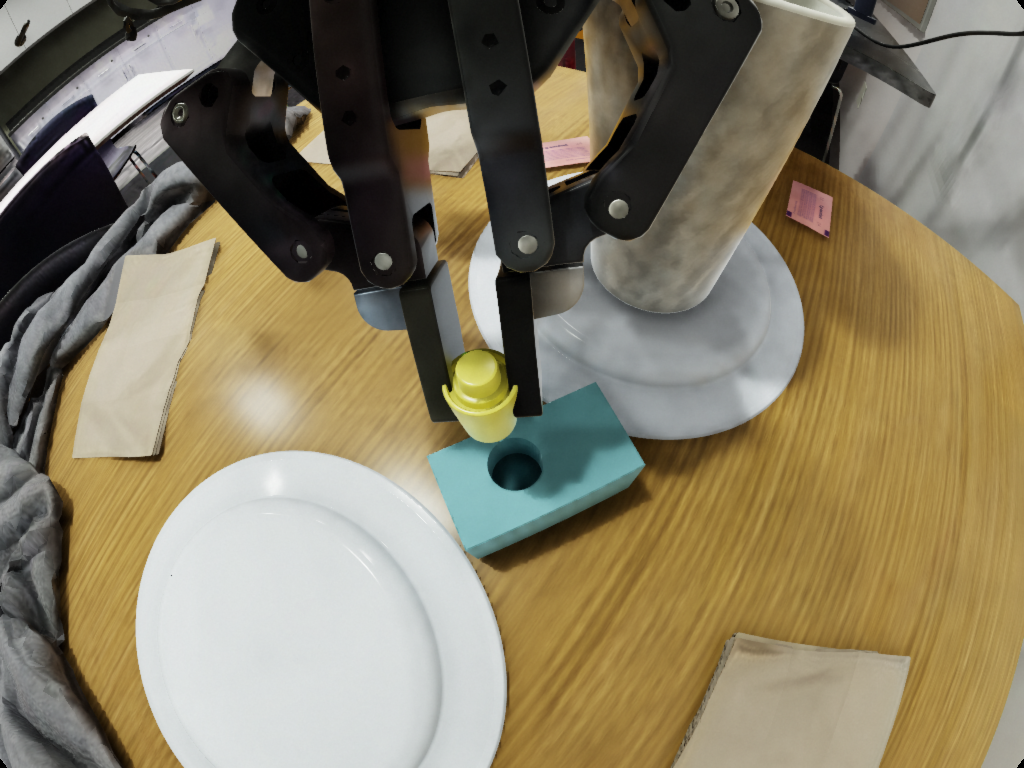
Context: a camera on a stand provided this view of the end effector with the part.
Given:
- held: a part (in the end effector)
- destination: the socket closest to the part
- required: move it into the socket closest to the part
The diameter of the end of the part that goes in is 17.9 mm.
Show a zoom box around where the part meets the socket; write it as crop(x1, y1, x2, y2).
crop(410, 340, 610, 540)
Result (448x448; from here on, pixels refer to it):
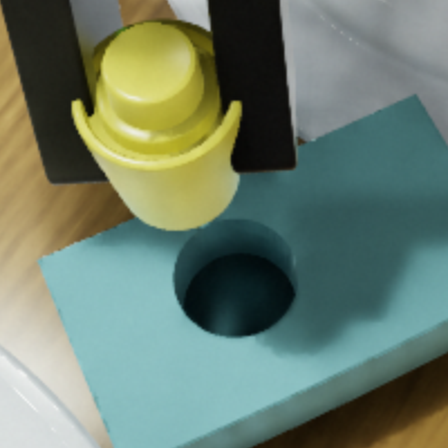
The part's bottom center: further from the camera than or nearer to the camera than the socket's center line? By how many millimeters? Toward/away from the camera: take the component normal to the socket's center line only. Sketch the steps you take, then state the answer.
Bottom at x=178, y=174, socket at x=235, y=277
Gap along the axis ≈ 28.4 mm
Pushed straight in, it lands at x=197, y=248
Its miss has a component of 35.7 px further from the camera
Scale that way ≈ 6.3 px/mm
Offset = 35.7 / 6.3 = 5.7 mm
Final answer: Further, 5.7 mm
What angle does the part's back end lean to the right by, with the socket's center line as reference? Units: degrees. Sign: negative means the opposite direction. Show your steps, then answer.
Bottom at x=178, y=174
20 mm back along its center line: x=157, y=96
If it were straight, that would be at x=160, y=99
The difference has a component of 1.9 px to the left
At about 9.4 px/mm, that's 1.9 / 9.4 = 0.2 mm
Its back end leans asin(0.2 / 20) = 1° that way, so its bottom points to the right
Final answer: -1
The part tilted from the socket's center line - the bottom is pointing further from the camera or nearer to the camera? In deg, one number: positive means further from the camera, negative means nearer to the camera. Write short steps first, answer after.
Bottom at x=178, y=174
20 mm back along its center line: x=157, y=96
If it were straight, that would be at x=160, y=99
The difference has a component of 3.4 px further from the camera
At about 8.25 px/mm, that's 3.4 / 8.25 = 0.4 mm
Its back end leans asin(0.4 / 20) = 1° that way, so its bottom points nearer to the camera
Final answer: -1
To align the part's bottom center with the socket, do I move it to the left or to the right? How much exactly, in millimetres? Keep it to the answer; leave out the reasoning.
Right, 4.7 mm
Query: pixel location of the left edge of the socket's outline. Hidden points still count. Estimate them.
x=174, y=289
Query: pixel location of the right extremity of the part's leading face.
x=239, y=161
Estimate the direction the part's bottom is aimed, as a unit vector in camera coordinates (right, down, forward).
[0.07, 0.48, 0.87]
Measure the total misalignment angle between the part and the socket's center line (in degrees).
1°
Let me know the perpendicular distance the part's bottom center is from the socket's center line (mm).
7.4 mm
